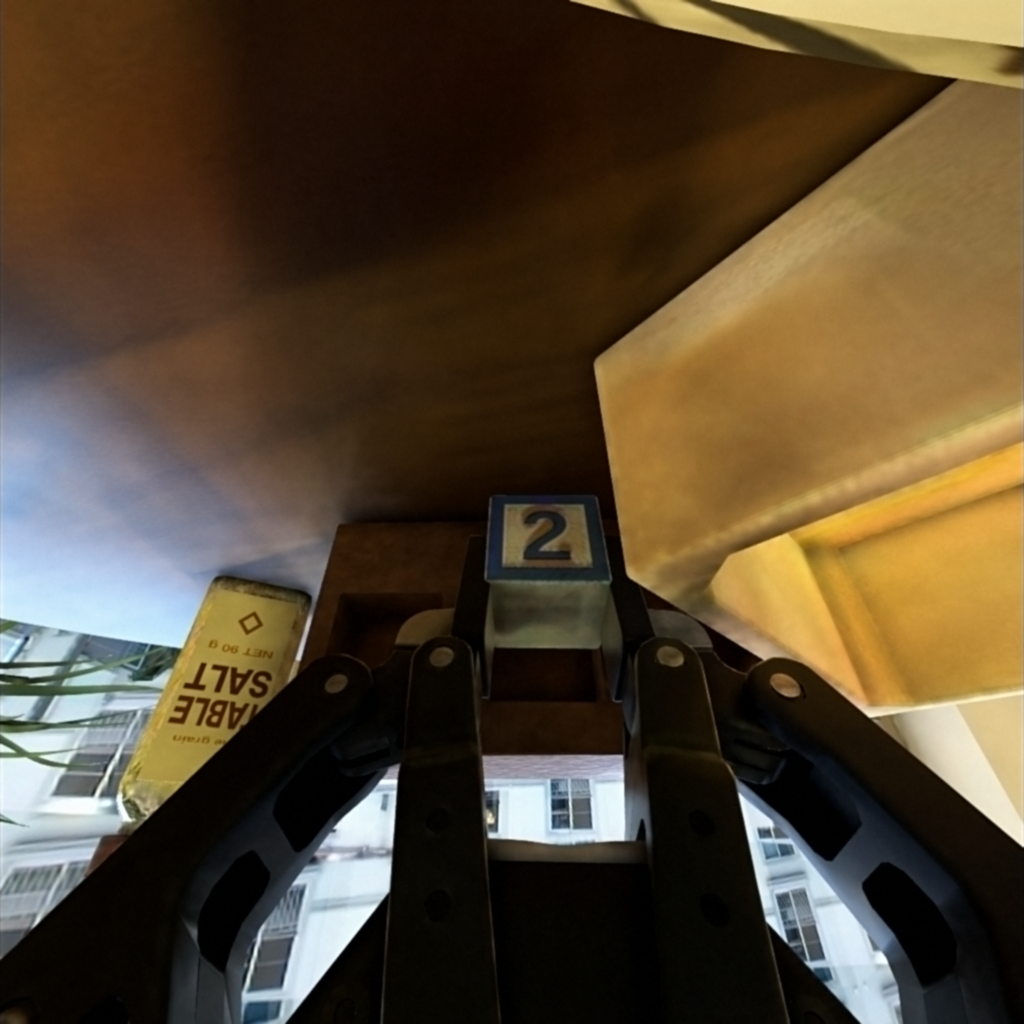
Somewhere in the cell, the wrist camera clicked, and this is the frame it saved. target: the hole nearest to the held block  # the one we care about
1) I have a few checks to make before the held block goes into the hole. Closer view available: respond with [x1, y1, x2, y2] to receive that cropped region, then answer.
[450, 470, 730, 750]
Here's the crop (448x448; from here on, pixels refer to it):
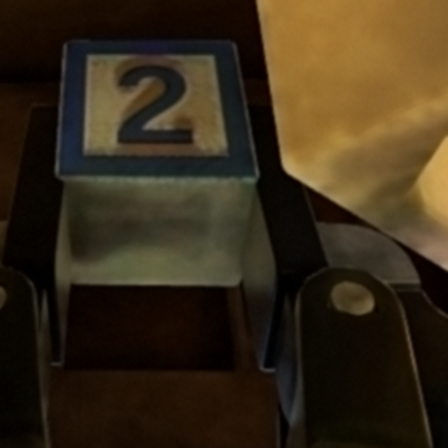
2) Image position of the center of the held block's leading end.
x=150, y=213
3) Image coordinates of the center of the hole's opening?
x=148, y=275
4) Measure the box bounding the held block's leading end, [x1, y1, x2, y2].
[66, 149, 240, 288]
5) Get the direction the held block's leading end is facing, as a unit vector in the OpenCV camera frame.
[0.02, 0.73, 0.69]
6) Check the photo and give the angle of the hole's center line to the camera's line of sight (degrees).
22°
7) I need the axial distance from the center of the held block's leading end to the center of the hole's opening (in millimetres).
10 mm
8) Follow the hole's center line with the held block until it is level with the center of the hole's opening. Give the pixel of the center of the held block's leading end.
x=148, y=235
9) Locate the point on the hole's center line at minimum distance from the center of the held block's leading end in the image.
x=150, y=254
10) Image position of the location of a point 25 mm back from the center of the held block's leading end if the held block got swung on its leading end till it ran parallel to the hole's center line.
x=154, y=142
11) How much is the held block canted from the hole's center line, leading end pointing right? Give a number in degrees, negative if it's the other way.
1
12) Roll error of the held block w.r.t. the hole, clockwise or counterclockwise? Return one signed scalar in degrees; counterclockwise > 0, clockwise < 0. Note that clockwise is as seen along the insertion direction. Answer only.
-1
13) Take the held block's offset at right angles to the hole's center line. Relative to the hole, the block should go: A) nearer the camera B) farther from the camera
A
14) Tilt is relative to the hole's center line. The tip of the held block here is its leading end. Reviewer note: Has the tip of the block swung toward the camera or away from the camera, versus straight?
The tip has swung 9° toward the camera.
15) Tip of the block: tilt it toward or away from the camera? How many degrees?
Away, 9°
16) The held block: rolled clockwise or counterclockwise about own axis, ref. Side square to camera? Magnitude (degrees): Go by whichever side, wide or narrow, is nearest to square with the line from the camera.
counterclockwise, 4°
